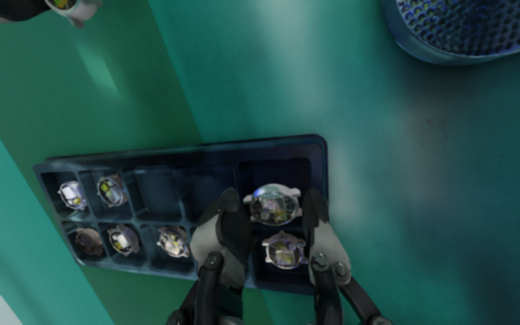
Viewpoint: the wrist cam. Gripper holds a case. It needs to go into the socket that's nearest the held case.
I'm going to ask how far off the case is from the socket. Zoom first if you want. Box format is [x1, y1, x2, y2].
[220, 130, 350, 260]
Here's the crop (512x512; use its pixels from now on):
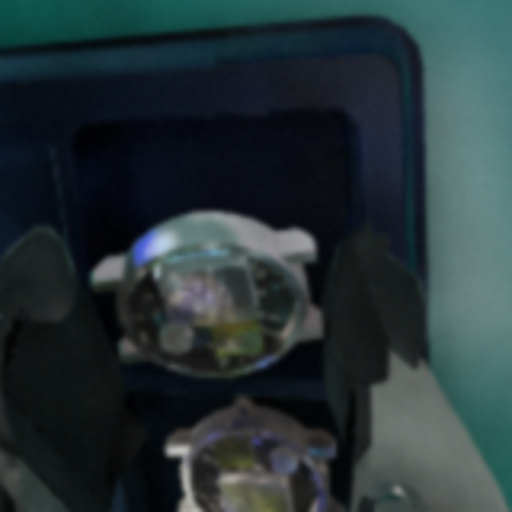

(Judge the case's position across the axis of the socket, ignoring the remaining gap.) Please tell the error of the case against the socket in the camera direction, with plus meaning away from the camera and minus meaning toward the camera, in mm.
-1 mm

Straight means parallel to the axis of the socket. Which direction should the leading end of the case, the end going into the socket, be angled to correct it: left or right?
right

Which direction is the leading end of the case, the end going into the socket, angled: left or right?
left

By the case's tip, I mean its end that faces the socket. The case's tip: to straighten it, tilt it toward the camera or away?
Away, by 13°.
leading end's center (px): (211, 278)
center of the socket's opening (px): (219, 253)
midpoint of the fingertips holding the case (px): (211, 264)
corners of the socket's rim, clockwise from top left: (68, 124), (357, 107), (369, 382), (106, 372)
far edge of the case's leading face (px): (187, 338)
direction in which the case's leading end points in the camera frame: [0.05, -0.52, 0.86]
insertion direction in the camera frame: [0.23, -0.26, 0.94]
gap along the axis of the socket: 15 mm
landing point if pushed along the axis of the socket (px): (221, 247)
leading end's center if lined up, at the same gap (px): (208, 284)
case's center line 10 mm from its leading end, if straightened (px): (202, 303)
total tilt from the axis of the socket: 18 degrees
